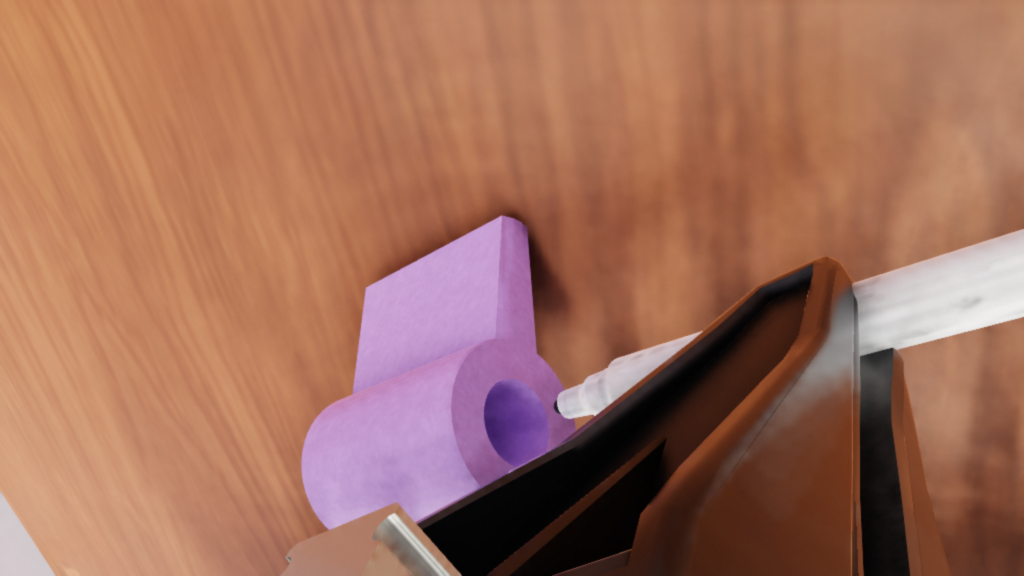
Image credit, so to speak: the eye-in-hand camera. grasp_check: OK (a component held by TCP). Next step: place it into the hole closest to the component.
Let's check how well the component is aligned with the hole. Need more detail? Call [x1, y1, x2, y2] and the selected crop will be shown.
[410, 330, 640, 560]
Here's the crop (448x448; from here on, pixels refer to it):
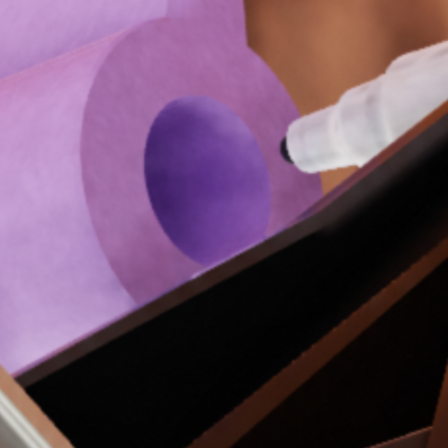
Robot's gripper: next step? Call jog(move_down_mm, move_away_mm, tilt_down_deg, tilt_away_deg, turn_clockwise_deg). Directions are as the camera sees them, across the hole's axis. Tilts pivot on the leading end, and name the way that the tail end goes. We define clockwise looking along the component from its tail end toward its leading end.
jog(0.4, -5.1, -1, 0, 0)
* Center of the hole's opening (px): (209, 180)
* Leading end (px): (284, 151)
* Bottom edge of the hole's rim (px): (235, 266)
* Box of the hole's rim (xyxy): [143, 94, 271, 268]
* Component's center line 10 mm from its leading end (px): (371, 126)
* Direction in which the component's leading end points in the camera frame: [-0.69, 0.29, 0.66]
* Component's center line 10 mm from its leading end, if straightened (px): (370, 124)
